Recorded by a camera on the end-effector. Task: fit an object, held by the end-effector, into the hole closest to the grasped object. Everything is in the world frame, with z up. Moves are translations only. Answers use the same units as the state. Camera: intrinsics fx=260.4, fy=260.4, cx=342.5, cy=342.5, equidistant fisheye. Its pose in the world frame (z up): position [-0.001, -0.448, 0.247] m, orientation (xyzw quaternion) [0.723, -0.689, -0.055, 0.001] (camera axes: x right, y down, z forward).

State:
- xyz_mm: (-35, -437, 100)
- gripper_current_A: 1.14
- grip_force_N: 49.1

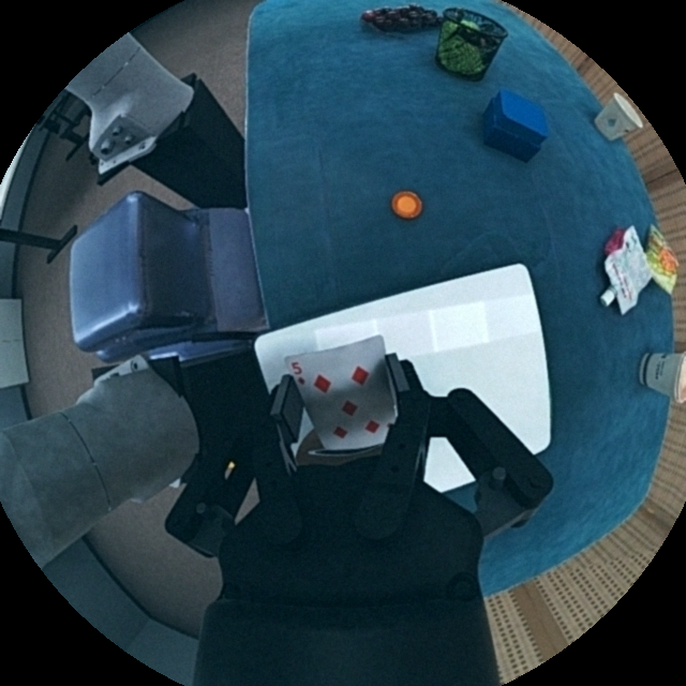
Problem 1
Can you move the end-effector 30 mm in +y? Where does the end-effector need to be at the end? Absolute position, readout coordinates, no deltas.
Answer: (-35, -407, 100)
